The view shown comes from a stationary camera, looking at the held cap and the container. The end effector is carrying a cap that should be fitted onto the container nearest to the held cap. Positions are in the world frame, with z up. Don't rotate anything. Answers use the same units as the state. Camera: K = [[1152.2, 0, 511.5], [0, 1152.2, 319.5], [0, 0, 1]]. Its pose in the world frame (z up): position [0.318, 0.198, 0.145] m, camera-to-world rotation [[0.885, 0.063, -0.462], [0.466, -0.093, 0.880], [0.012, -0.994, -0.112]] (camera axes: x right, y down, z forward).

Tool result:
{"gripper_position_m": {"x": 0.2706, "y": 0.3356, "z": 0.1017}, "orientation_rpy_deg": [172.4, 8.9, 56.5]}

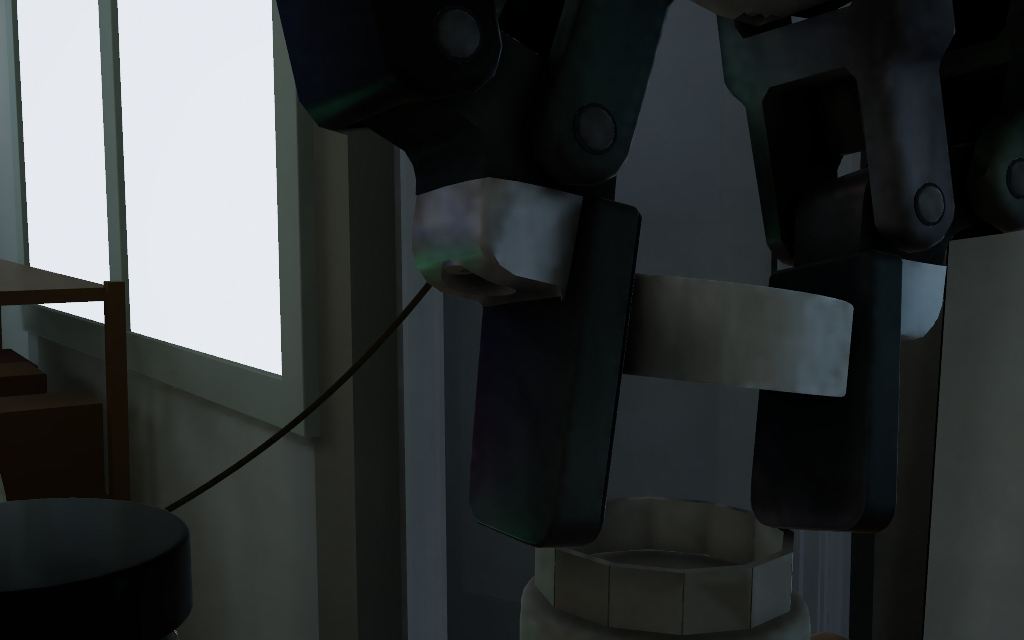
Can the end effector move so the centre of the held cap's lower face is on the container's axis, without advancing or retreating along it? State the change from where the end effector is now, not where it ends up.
{"x": -0.0040, "y": 0.0064, "z": 0.0000}
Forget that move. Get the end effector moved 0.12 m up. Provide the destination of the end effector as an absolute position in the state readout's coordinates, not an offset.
{"x": 0.2706, "y": 0.3356, "z": 0.2217}
